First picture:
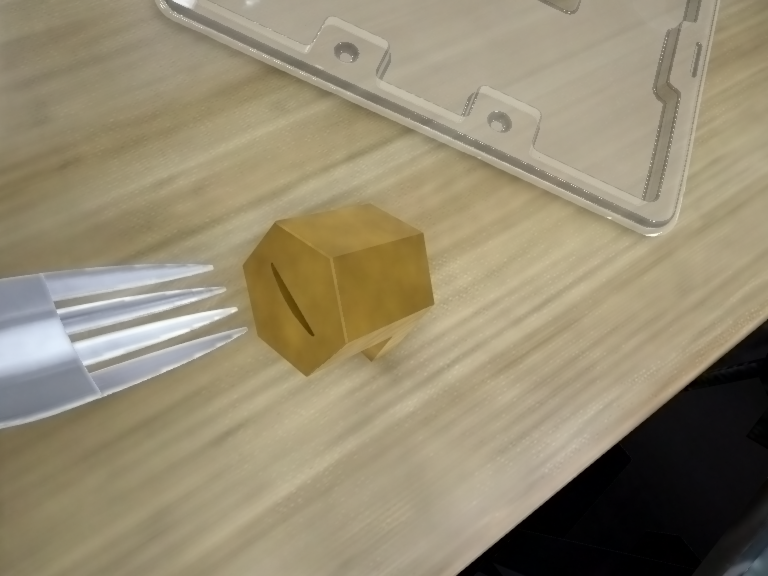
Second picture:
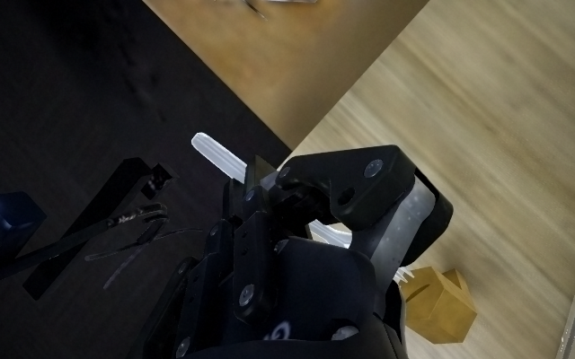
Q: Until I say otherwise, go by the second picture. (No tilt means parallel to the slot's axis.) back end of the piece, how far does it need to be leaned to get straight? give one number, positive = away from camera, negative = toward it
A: +4°

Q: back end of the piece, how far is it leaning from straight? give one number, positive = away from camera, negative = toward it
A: -4°

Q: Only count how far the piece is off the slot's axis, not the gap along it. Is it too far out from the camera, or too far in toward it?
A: Too far in toward the camera, 8.0 mm.

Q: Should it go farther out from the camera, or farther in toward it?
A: Farther out from the camera, 8.0 mm.
